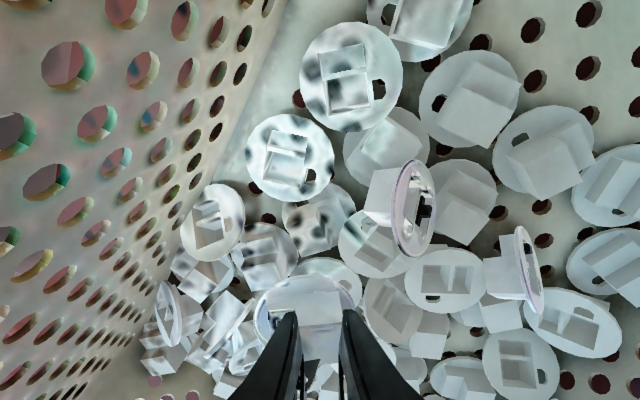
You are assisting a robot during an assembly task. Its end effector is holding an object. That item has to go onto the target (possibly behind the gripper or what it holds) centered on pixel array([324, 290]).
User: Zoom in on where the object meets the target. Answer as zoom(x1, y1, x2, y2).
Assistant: zoom(180, 110, 450, 380)
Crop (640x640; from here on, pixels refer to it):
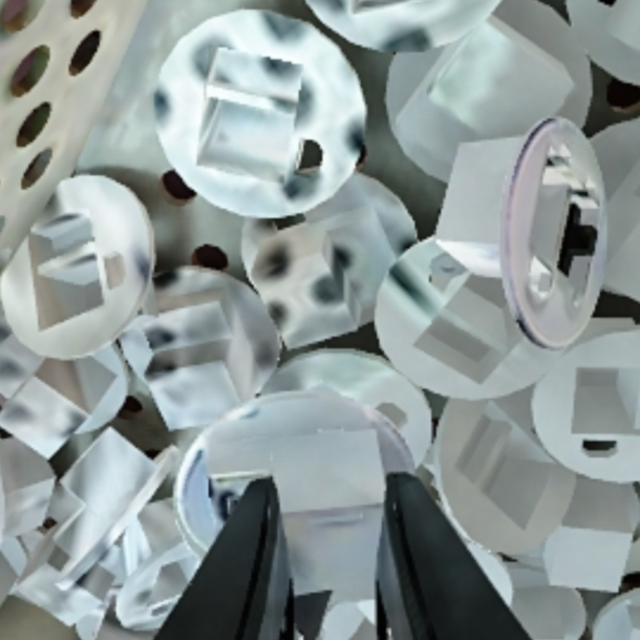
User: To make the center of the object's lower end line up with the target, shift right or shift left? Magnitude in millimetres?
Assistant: 5.8 mm right
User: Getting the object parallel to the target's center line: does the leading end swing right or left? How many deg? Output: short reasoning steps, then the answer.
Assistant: Leading end at (297, 479)
20 mm back along its center line: (306, 602)
If it were straight, that would be at (271, 605)
The difference has a component of 34.3 px right
At about 8.46 px/mm, that's 34.3 / 8.46 = 4.1 mm
Its rear end leans asin(4.1 / 20) = 12° that way, so its leading end points left
So: 12° right
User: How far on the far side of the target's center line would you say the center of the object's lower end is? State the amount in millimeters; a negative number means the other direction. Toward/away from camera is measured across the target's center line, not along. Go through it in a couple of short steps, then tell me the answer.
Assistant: Leading end at (297, 479), target at (342, 427)
Gap along the axis ≈ 29.0 mm
Pushed straight on, it lands at (322, 358)
Its miss has a component of 63.6 px closer to the camera
Scale that way ≈ 4.36 px/mm
Offset = 63.6 / 4.36 = 14.6 mm
So: -14.6
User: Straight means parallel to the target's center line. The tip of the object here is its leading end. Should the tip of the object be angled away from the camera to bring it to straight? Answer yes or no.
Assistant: no
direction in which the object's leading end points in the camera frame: [-0.10, -0.39, 0.91]
